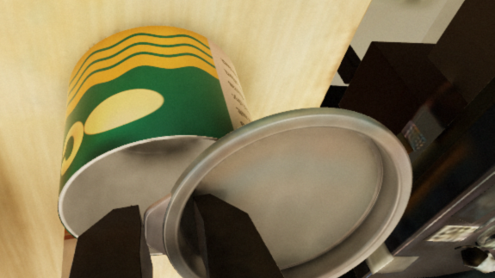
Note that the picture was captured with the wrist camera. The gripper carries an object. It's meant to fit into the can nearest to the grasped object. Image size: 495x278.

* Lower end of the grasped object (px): [281, 199]
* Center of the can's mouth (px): [170, 206]
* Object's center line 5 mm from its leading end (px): [287, 212]
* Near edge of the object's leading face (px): [271, 113]
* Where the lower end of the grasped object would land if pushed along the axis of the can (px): [270, 169]
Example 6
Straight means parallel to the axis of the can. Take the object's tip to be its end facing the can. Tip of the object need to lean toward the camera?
Yes
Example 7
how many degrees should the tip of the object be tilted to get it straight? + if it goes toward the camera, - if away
+13°
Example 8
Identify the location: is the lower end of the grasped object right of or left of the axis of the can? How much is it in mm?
Right, 32 mm
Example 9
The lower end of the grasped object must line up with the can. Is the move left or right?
Left
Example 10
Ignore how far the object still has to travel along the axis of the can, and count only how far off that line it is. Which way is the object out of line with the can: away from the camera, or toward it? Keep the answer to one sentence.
It is out of line toward the camera.
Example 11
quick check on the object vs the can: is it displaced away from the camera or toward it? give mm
toward the camera, 7 mm
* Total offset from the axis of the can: 33 mm
